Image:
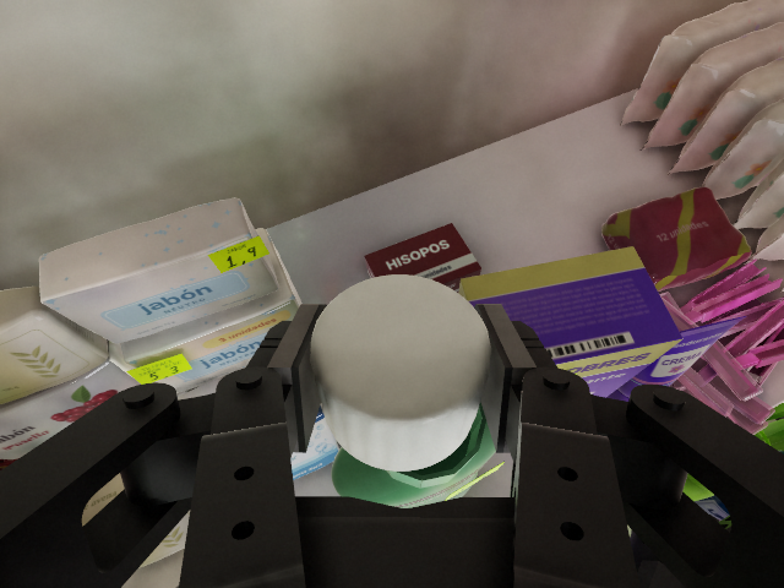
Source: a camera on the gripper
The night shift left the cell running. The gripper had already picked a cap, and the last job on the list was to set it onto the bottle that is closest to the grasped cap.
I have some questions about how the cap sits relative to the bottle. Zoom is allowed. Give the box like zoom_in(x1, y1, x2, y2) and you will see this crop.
zoom_in(220, 240, 550, 570)
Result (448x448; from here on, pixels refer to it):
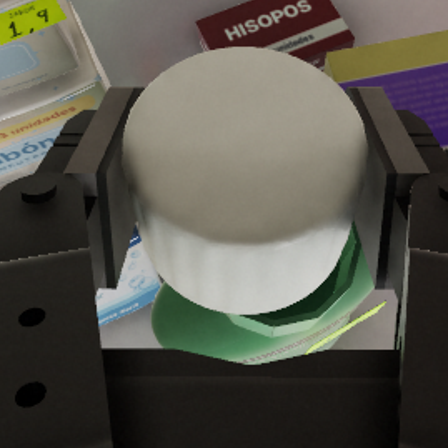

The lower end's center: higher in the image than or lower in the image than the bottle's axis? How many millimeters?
higher, 2.7 mm

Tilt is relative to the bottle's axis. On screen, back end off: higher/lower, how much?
Higher, 9°

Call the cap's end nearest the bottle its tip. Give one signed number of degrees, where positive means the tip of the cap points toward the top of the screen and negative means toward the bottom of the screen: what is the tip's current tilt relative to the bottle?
-9

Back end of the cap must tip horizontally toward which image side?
Left

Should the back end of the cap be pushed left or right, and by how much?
Left, 2°

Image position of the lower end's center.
(243, 214)

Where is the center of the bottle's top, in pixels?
(277, 237)

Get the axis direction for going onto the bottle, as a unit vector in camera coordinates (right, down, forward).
[0.04, 0.45, 0.89]

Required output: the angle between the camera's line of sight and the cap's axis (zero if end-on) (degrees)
23°

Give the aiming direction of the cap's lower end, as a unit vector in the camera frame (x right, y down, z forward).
[0.00, 0.59, 0.81]

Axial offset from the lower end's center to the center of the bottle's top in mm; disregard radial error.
Can't tell exactly when looking along the axis: roughly 8 to 23 mm. A look from the side would settle it.

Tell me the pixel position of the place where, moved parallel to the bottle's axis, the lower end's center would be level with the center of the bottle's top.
(244, 225)

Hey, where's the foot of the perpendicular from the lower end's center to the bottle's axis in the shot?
(278, 227)
